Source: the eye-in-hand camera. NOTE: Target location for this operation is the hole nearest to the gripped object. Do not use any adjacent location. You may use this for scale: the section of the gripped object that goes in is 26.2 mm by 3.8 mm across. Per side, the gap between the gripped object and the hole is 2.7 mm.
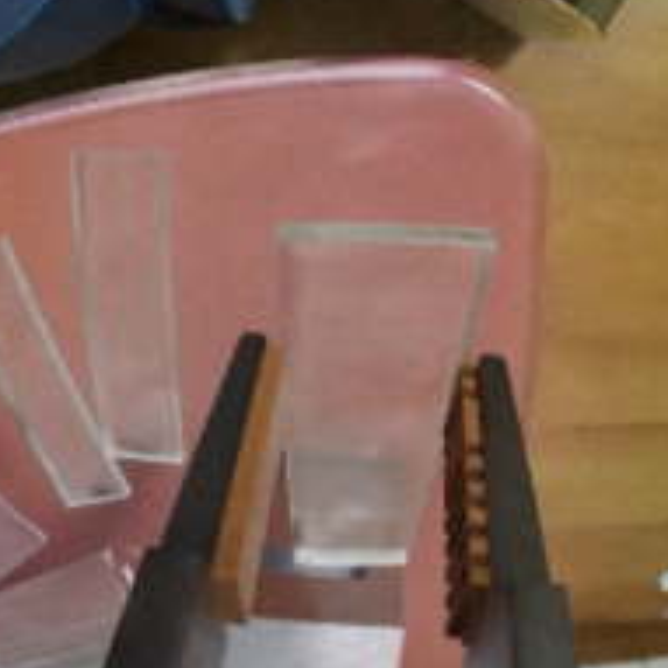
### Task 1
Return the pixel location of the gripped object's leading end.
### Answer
[350, 557]

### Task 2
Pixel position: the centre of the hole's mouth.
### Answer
[302, 561]

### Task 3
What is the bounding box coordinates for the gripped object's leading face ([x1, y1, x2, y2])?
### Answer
[294, 549, 405, 564]

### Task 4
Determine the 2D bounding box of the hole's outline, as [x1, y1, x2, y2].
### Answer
[234, 542, 369, 580]

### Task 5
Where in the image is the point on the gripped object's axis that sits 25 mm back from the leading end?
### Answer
[355, 508]

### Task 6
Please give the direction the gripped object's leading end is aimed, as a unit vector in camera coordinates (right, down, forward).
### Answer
[-0.04, 0.62, 0.78]

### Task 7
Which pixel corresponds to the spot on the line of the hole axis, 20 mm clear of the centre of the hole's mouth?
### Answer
[303, 497]

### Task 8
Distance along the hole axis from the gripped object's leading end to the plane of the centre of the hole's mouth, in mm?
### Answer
3.2 mm

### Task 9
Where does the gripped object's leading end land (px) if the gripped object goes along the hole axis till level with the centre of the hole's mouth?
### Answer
[349, 566]

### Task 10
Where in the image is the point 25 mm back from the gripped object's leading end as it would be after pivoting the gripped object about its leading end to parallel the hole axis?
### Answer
[356, 474]

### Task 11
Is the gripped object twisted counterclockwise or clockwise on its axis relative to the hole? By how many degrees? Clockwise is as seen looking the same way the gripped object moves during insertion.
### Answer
5° counterclockwise

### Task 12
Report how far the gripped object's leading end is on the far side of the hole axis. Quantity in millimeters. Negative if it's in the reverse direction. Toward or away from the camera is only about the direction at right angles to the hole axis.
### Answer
-1.4

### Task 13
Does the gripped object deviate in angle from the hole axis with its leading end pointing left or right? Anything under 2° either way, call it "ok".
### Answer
ok

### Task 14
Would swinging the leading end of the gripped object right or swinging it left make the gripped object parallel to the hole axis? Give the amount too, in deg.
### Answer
0°

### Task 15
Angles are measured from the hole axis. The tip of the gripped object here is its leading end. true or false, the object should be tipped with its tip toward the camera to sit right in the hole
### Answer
true

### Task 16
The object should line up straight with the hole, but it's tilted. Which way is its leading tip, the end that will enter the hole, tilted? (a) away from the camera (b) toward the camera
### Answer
a

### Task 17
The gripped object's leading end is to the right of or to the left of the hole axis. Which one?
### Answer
Right

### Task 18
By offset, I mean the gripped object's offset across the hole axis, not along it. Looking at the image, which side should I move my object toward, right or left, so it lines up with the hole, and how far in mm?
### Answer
Left, 11.2 mm

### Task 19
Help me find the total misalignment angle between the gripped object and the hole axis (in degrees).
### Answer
21

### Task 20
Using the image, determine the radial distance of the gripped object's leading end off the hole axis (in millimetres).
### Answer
11.3
